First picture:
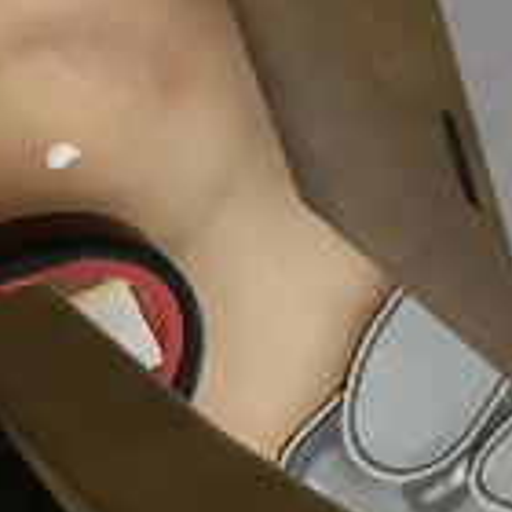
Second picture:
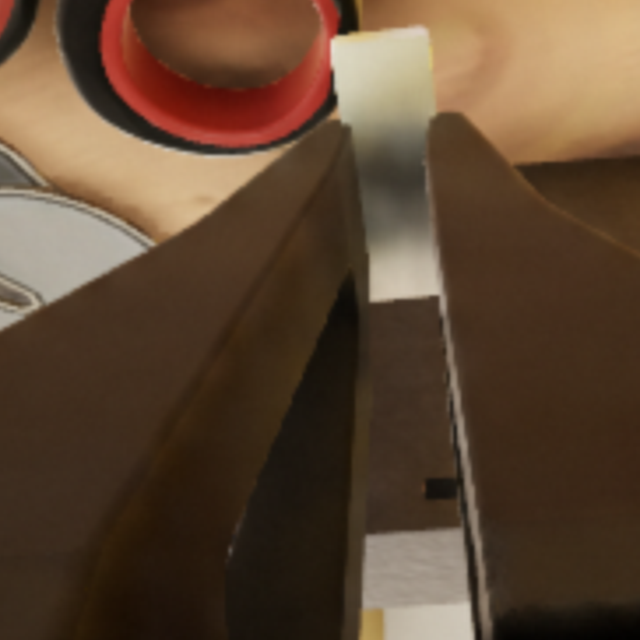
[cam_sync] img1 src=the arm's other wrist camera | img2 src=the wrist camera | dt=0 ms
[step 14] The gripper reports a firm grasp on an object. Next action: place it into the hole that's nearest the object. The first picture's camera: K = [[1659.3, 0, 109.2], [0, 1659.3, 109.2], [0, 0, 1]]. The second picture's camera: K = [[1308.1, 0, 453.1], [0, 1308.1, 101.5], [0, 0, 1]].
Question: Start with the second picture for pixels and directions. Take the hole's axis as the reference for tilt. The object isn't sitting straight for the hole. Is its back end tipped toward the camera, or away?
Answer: Away
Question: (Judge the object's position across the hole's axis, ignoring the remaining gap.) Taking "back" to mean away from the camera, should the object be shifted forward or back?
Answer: forward
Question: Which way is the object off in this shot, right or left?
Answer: It's off to the left.
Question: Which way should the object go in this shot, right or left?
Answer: It should go right.
